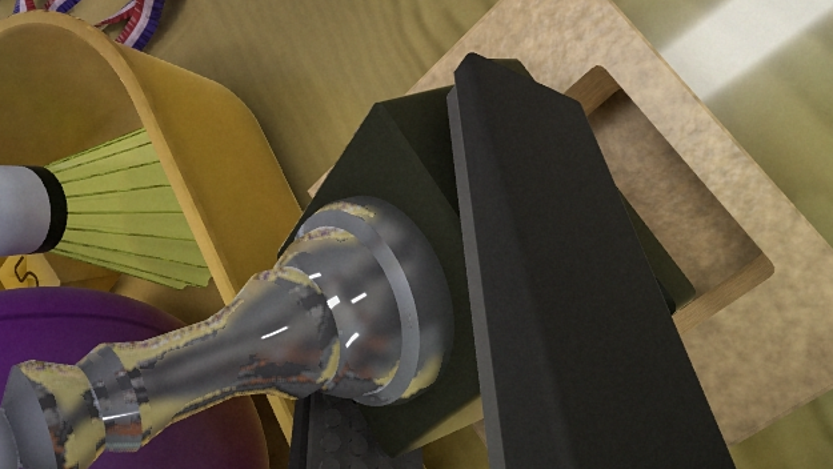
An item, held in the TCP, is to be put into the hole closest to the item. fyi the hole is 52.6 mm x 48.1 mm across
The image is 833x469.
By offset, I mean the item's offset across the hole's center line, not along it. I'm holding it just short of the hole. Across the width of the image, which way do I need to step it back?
To the right.
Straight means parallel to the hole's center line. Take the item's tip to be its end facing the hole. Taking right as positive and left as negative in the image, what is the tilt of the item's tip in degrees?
19°
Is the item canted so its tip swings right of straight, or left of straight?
Right
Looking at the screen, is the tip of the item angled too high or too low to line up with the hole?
Too high
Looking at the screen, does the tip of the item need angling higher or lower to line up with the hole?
Lower
